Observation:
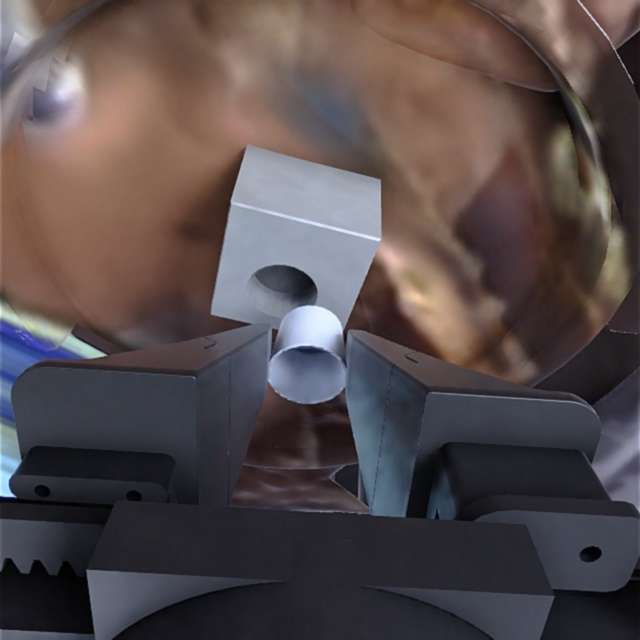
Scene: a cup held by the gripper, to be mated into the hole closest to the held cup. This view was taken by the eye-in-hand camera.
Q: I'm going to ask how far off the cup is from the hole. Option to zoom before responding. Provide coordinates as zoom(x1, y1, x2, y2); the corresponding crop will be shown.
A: zoom(190, 200, 430, 440)
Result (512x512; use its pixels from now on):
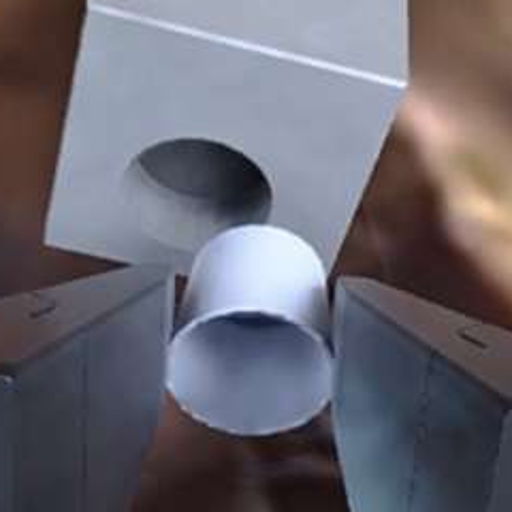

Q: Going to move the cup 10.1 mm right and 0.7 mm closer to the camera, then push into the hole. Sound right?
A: Not yet. That move goes the wrong way. Swing the cup's back end 7° farther from the camera, pivoting on its leading end. Move the cup 10.1 mm left and 0.7 mm closer to the camera. Then slide it straight in.
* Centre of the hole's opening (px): (196, 197)
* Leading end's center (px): (258, 276)
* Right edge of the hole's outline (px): (272, 207)
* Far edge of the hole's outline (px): (190, 251)
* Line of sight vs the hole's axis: 43°
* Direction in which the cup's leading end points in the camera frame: [0.05, -0.62, 0.79]
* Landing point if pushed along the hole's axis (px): (265, 210)
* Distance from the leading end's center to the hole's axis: 10.1 mm
